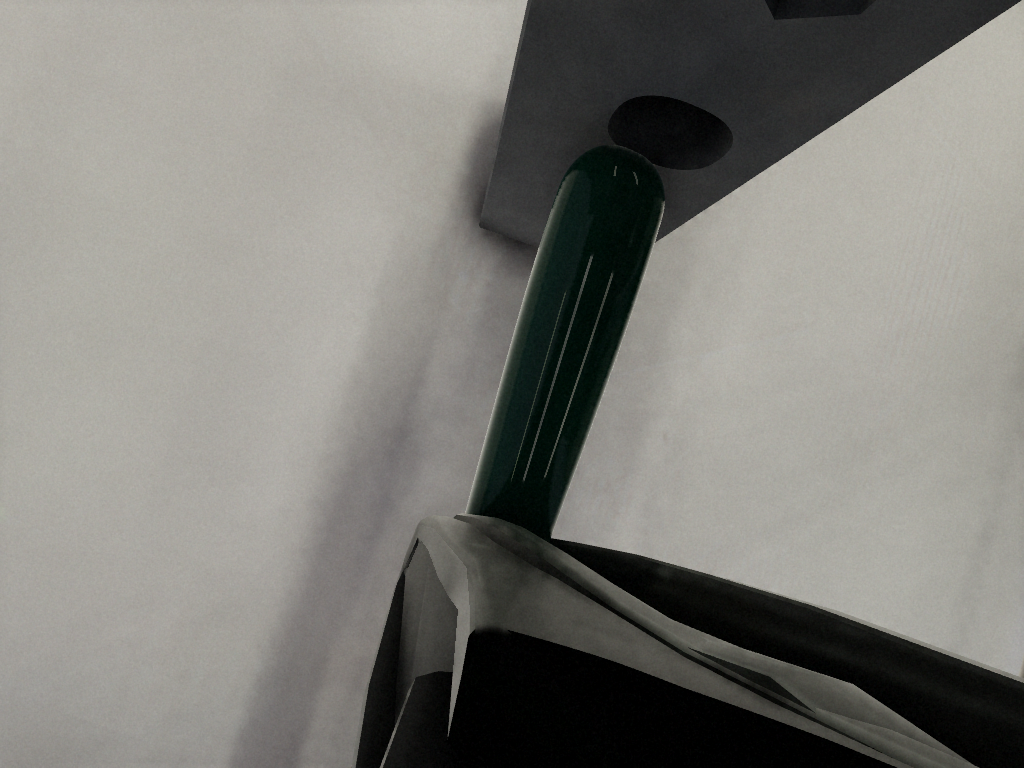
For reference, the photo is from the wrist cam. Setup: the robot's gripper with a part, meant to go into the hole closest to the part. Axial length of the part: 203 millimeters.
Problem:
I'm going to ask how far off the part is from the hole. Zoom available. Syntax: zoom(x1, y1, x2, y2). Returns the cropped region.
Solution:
zoom(290, 0, 900, 610)
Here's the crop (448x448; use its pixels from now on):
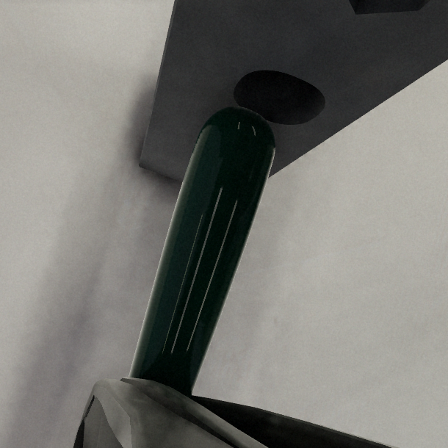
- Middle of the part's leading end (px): (246, 112)
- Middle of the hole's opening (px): (277, 100)
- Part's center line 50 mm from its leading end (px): (169, 355)
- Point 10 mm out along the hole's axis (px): (264, 150)
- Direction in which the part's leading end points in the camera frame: [0.30, -0.95, -0.02]
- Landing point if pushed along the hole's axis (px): (249, 99)
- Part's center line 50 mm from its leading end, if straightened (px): (178, 361)

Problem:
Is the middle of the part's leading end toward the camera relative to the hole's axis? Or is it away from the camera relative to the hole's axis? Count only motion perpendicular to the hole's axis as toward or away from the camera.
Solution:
Away

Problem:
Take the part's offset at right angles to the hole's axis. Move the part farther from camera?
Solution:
No

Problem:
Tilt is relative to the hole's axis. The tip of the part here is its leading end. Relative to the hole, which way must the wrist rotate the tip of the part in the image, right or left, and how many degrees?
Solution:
Left, 2.5 degrees

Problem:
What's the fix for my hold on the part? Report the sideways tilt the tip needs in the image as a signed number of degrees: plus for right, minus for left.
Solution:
-2.5°

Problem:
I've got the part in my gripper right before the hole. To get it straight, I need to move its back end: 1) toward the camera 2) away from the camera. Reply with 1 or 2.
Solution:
1

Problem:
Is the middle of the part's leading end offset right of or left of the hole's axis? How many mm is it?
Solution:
Left, 5.1 mm
